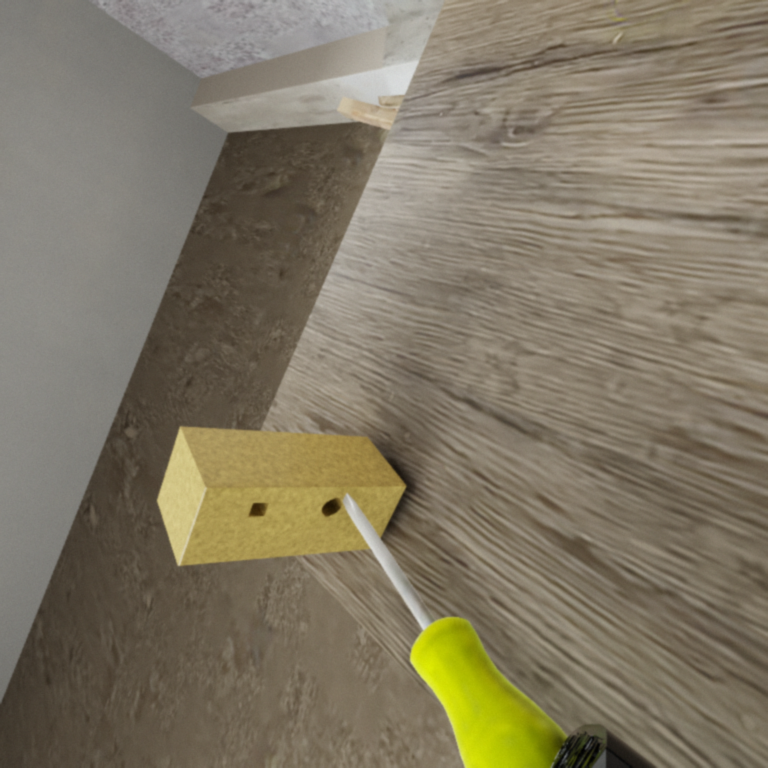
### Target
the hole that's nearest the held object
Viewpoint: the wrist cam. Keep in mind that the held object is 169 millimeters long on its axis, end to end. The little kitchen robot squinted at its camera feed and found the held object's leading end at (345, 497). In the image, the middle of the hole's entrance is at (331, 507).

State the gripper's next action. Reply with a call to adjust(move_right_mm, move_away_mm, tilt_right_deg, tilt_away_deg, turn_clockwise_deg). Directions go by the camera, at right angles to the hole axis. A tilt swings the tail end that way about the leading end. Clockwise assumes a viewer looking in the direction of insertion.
adjust(-6.9, 5.2, 0, 6, 0)
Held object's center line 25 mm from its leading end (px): (370, 536)
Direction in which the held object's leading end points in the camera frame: [-0.45, -0.45, 0.77]
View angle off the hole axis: 51 deg
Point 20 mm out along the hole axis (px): (352, 540)
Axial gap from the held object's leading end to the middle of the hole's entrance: 4 mm
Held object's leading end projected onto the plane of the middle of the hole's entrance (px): (341, 491)
